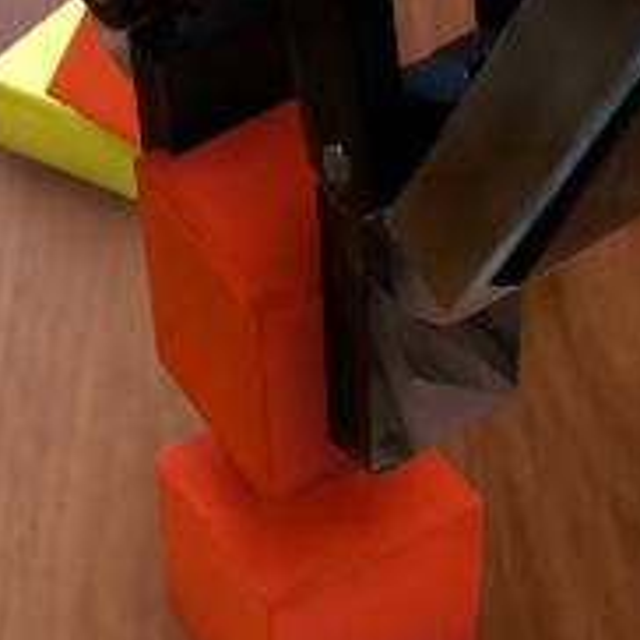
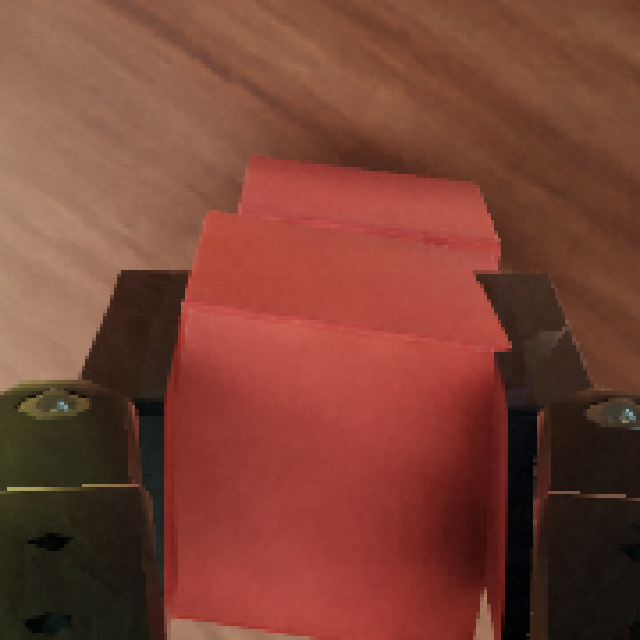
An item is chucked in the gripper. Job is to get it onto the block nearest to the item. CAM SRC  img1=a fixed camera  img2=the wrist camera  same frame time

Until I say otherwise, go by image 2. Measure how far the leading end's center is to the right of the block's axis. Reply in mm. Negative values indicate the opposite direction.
-2.5

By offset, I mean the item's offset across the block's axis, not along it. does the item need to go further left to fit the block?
no

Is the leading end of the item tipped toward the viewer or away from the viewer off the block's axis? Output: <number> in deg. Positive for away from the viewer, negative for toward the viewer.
-1

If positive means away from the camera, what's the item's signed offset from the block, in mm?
-3.3 mm

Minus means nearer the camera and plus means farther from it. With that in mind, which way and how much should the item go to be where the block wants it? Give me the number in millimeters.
+3.3 mm

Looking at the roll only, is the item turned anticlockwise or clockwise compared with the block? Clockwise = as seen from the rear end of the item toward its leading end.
clockwise

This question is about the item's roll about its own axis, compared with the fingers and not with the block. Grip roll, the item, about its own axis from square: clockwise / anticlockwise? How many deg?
clockwise, 8 deg
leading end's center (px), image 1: (319, 386)
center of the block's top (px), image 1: (314, 476)
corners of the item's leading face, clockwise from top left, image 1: (154, 358), (361, 274), (490, 416), (272, 513)
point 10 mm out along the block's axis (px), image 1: (312, 416)
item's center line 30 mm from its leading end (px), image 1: (308, 184)
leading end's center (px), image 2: (328, 365)
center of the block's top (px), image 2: (352, 359)
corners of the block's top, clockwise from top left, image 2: (235, 210), (504, 242), (465, 504), (204, 472)
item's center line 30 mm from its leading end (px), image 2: (331, 489)
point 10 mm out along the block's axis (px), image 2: (354, 391)
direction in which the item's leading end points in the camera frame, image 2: [0.01, -0.19, 0.98]
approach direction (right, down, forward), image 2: [0.01, -0.18, 0.98]
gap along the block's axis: 10.9 mm
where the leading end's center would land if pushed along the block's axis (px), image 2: (328, 331)
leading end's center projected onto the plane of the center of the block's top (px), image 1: (321, 452)
